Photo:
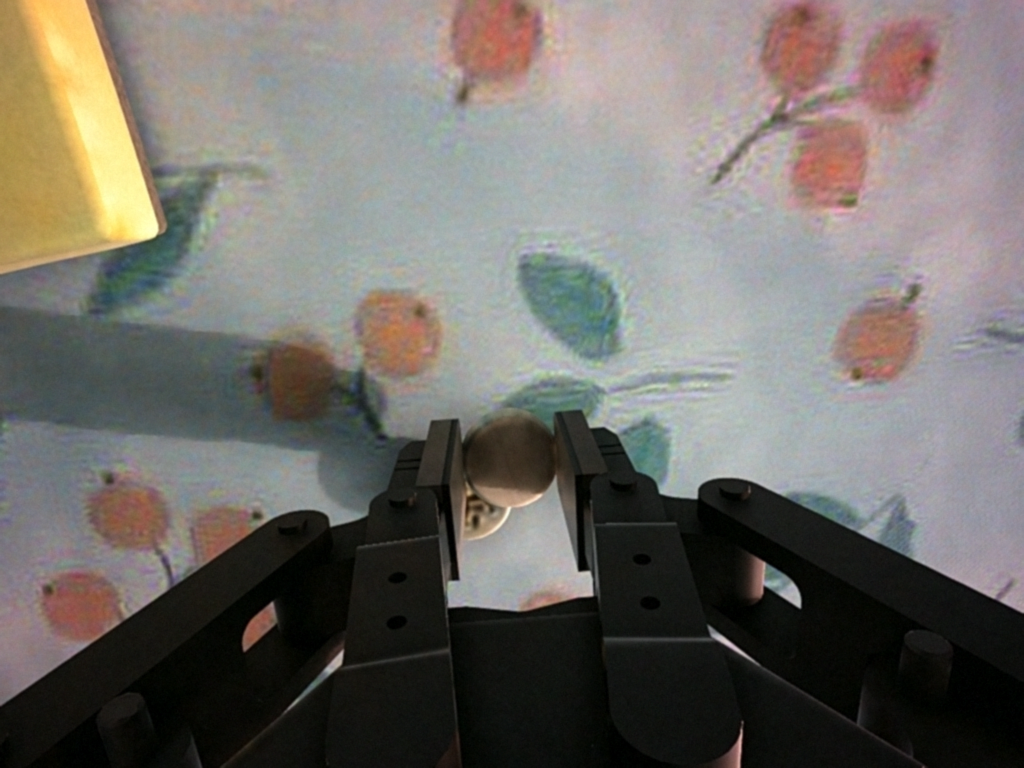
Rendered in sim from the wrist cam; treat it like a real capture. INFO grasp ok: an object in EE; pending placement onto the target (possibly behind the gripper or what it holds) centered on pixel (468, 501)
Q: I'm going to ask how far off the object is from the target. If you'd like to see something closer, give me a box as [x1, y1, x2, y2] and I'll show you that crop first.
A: [310, 280, 680, 650]
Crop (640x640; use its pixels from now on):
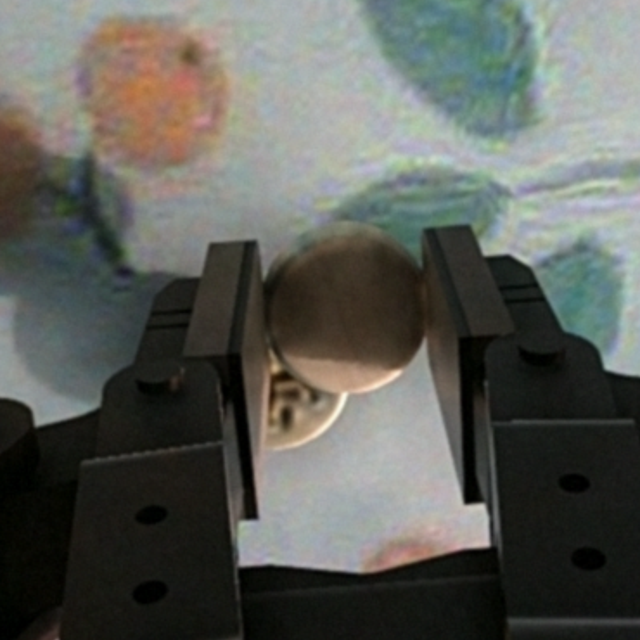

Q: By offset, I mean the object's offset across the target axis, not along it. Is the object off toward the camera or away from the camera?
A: toward the camera

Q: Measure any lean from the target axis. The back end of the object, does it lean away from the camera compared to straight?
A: No

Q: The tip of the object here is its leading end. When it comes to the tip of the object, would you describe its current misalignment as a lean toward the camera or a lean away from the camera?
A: Away
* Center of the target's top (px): x=273, y=383
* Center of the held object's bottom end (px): x=344, y=296
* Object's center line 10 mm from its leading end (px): x=345, y=316
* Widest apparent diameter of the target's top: 153 px
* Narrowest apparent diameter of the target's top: 139 px
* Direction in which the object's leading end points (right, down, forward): [-0.02, -0.17, 0.98]
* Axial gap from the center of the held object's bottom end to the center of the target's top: 3 mm
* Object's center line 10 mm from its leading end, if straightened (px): x=350, y=321
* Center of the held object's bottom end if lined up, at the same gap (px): x=274, y=391
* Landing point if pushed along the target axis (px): x=342, y=290
